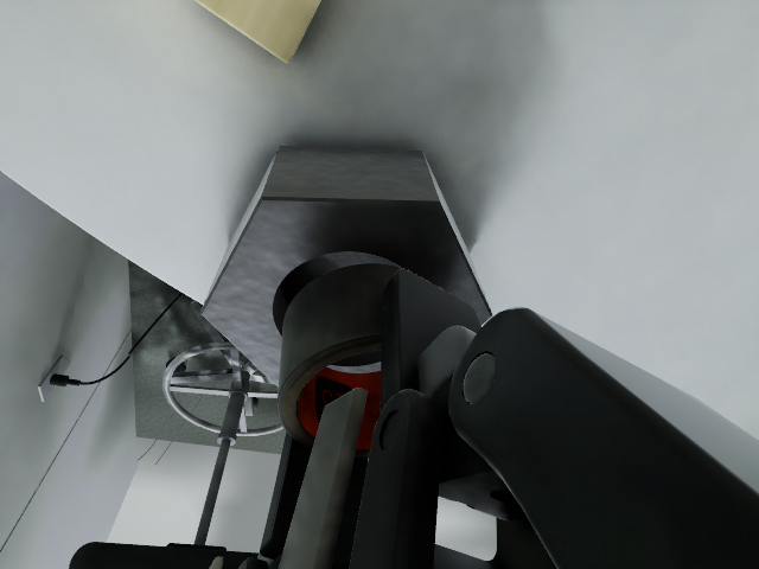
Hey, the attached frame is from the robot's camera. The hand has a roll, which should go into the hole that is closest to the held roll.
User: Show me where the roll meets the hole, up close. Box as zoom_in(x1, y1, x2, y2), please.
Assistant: zoom_in(200, 230, 500, 530)
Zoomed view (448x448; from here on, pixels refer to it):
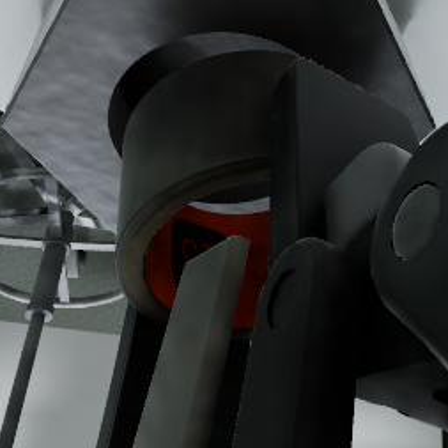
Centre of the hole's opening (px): (223, 127)
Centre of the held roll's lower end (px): (246, 148)
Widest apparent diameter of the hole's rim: 228 px
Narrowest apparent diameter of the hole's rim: 171 px
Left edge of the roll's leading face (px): (123, 157)
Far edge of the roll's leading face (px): (246, 227)
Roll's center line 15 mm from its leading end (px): (255, 209)
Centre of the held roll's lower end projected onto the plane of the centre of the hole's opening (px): (245, 113)
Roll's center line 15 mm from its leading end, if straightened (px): (248, 209)
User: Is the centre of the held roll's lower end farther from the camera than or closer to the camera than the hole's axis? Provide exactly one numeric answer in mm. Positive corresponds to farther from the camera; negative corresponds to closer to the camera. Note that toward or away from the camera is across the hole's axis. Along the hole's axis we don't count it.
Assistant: -3.7
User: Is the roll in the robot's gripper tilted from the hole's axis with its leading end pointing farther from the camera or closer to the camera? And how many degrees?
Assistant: 0.1° farther
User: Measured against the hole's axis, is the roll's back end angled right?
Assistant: Yes
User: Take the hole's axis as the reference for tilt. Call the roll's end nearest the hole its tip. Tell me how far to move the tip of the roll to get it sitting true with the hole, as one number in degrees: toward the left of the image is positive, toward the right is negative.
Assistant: -4.5°
